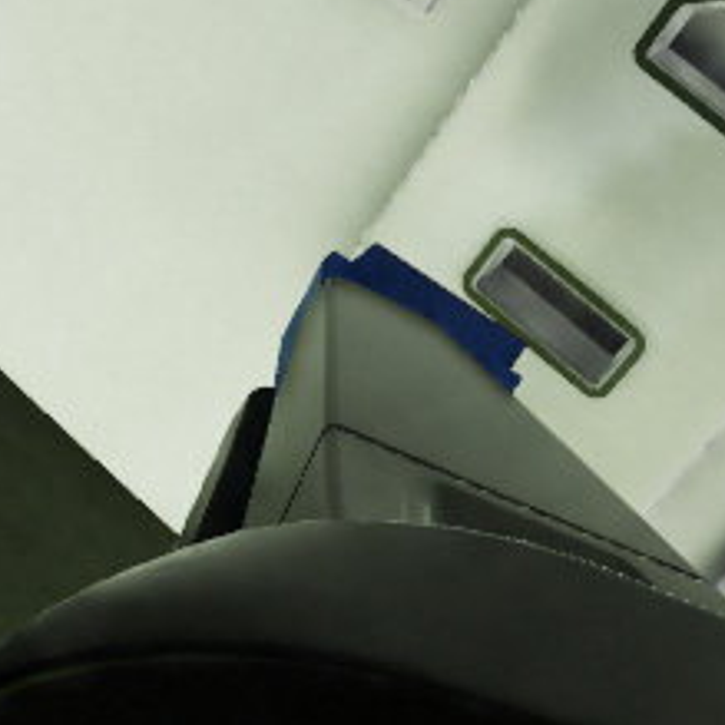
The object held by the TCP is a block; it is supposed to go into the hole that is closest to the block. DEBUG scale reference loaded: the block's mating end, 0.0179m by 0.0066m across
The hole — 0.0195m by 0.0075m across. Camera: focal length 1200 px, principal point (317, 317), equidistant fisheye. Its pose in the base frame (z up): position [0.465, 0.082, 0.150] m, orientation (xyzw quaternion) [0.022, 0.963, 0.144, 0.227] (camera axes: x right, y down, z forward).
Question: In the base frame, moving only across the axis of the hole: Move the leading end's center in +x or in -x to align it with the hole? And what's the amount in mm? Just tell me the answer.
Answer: 3.7 mm -x
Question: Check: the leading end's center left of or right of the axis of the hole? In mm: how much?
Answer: 4.6 mm left
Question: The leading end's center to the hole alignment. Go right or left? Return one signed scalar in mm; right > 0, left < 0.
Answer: 4.6
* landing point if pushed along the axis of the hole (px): (519, 247)
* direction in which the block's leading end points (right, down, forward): [0.40, -0.34, 0.85]
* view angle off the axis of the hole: 22.5°
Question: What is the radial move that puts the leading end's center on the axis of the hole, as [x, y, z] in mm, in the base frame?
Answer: [-3.7, 8.2, 0.0]
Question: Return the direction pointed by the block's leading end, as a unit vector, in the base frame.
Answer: [0.03, -0.05, -1.00]
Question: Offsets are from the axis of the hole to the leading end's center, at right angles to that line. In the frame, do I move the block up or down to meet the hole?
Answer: down
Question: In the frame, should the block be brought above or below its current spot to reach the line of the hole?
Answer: Below
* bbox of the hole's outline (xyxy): [473, 239, 633, 387]
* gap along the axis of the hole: 29.1 mm
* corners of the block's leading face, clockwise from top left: (376, 241), (528, 343), (494, 393), (346, 292)
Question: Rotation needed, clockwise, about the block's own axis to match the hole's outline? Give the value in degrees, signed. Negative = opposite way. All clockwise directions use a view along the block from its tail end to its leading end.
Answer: 4.9
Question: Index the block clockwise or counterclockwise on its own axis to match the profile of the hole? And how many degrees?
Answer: 4.9° clockwise
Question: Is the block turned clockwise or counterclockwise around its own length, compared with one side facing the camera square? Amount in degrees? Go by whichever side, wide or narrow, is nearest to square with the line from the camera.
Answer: 9.6° counterclockwise
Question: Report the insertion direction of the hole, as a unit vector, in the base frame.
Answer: [0.00, 0.00, -1.00]
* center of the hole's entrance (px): (552, 313)
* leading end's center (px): (436, 317)
